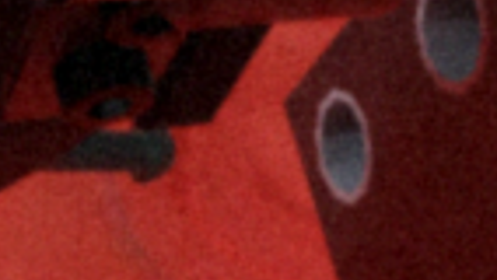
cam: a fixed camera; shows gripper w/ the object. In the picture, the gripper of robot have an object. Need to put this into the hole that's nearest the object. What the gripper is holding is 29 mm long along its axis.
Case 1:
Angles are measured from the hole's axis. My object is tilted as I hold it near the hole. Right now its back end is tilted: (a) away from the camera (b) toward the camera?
b
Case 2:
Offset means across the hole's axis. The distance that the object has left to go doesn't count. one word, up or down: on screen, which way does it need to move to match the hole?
down
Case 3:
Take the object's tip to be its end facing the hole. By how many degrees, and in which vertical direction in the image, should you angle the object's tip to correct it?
6° up
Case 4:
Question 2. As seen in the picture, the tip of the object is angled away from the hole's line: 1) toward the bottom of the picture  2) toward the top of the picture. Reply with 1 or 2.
1
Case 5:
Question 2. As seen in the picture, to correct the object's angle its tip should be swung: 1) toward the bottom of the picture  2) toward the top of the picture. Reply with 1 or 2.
2
